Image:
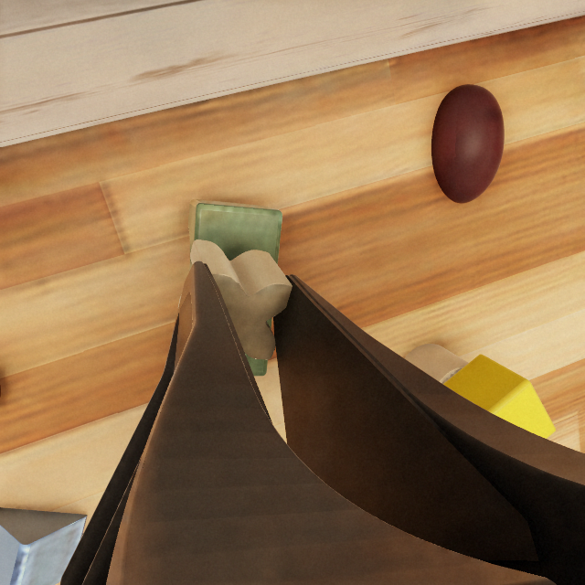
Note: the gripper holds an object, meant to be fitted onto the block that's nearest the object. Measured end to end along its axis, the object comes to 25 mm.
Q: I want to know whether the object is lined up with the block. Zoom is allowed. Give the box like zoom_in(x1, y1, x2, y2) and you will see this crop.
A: zoom_in(60, 40, 420, 400)
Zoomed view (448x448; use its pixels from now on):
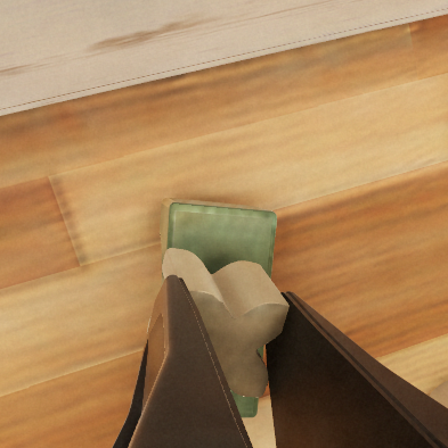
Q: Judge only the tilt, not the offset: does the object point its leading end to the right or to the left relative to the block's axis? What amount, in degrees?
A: Left, 2 degrees
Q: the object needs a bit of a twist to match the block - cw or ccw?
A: ccw
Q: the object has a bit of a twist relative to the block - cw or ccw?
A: cw
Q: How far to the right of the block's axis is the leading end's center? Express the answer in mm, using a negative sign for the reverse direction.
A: -6
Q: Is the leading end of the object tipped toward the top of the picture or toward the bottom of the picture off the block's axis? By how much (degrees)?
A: Up, 12 degrees
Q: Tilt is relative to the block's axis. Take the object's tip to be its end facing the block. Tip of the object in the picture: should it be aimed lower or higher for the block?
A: lower
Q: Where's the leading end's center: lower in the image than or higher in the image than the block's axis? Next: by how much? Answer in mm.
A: Higher, 9 mm
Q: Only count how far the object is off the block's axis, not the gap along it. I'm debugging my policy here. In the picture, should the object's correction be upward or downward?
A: Downward
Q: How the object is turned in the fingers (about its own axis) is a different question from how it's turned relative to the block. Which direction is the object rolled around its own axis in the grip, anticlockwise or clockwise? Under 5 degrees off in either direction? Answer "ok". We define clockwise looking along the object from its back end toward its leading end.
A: ok
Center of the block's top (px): (216, 317)
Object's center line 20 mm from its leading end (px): (221, 336)
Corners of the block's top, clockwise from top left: (170, 202), (279, 212), (257, 419), (156, 420)
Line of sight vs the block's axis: 17 degrees
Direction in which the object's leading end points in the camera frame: [-0.31, -0.43, 0.85]
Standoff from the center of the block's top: 16 mm
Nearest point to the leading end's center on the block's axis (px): (227, 332)
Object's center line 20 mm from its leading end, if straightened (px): (217, 318)
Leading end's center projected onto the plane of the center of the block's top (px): (195, 287)
